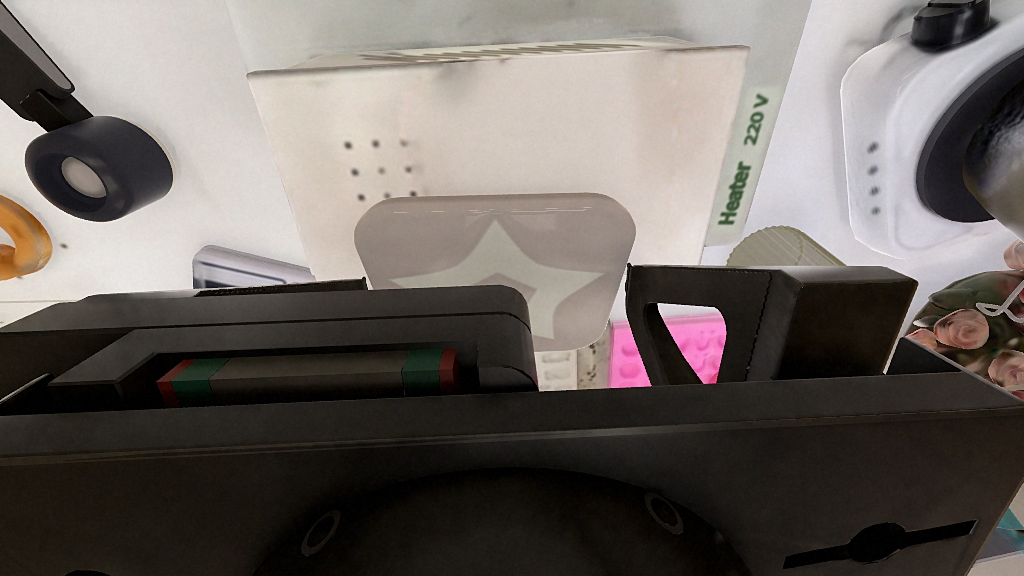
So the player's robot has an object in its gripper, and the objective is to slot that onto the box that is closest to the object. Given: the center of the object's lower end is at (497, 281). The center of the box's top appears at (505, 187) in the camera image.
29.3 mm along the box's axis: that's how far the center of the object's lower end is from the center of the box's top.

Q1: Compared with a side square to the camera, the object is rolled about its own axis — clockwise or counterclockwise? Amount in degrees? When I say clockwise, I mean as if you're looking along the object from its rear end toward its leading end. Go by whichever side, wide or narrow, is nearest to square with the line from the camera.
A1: 0.6° counterclockwise

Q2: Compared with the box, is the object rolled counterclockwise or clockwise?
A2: Clockwise

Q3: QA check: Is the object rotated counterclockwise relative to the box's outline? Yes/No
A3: No

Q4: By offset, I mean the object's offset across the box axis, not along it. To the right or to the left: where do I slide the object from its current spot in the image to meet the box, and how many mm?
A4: To the right, 4 mm

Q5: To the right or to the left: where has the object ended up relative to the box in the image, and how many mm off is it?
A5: To the left, 4 mm

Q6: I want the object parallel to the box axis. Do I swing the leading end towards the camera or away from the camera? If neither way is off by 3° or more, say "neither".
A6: Away

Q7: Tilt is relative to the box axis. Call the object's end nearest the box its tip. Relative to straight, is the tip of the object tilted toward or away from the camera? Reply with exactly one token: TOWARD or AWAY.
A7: TOWARD

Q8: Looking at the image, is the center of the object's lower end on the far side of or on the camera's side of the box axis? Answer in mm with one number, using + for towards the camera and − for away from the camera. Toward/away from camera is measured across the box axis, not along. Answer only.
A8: -21
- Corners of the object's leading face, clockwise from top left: (347, 196), (639, 189), (595, 335), (404, 341)
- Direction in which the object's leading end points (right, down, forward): [-0.04, -0.80, 0.60]
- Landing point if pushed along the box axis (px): (496, 238)
